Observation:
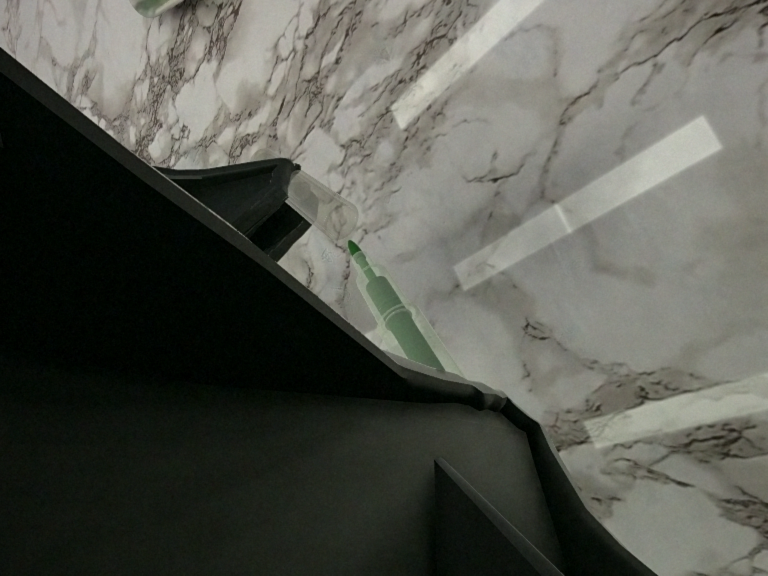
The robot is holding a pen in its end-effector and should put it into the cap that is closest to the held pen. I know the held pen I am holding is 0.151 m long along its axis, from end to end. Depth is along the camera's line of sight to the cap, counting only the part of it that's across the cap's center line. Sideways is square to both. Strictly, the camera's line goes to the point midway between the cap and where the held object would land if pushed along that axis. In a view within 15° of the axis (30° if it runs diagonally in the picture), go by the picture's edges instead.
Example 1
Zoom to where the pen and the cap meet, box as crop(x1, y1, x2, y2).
crop(250, 160, 430, 340)
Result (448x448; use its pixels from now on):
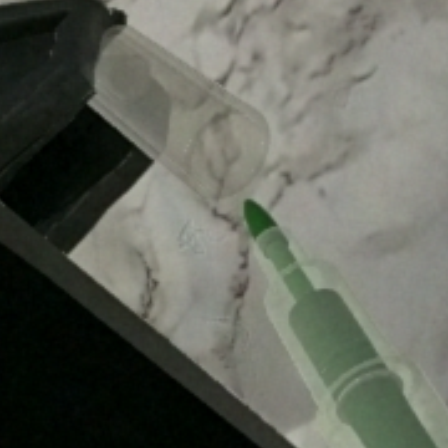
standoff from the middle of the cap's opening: 8.0 mm
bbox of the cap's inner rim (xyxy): [192, 113, 262, 191]
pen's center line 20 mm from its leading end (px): (334,341)
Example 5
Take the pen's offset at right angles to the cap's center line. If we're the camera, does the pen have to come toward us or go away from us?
away from us
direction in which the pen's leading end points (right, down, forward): [-0.42, -0.65, 0.63]
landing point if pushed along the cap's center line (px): (199,164)
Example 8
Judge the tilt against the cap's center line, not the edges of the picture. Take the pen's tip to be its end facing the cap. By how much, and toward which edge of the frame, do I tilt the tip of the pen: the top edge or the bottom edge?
14° toward the bottom edge
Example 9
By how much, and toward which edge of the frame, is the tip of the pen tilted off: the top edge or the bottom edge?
14° toward the top edge
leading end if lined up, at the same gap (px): (275,188)
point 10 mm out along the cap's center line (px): (288,198)
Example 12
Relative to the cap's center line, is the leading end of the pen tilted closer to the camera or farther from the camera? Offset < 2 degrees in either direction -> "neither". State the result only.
farther
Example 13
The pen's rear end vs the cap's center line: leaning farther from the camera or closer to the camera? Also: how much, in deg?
4 degrees closer
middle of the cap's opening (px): (228,153)
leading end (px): (246,200)
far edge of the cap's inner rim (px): (252,172)
